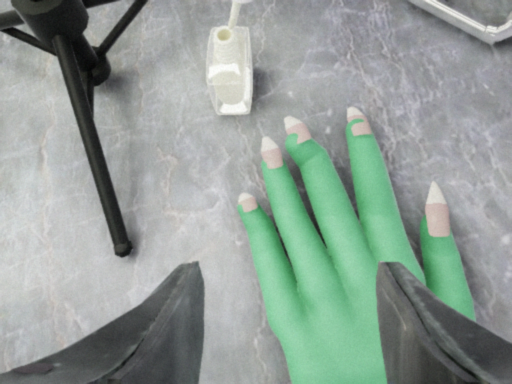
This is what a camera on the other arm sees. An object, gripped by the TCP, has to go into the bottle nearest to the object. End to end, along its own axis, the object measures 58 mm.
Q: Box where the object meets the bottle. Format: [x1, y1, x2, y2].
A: [180, 0, 280, 100]
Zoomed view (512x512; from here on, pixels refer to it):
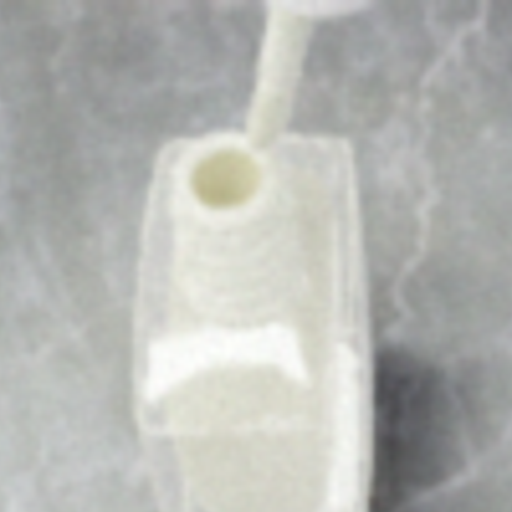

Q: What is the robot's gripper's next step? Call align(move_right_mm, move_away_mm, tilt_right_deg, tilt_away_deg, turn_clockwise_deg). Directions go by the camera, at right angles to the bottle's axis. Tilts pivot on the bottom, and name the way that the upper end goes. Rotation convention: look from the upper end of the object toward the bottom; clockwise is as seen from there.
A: align(-3.9, -1.4, -16, 5, 0)
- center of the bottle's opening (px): x=226, y=177
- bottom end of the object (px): x=262, y=144
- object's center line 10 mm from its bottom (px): x=278, y=74
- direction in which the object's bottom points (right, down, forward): [-0.19, 0.34, 0.92]
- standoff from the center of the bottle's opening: 1.7 mm
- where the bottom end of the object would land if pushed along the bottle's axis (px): x=264, y=156
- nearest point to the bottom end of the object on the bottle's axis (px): x=223, y=165
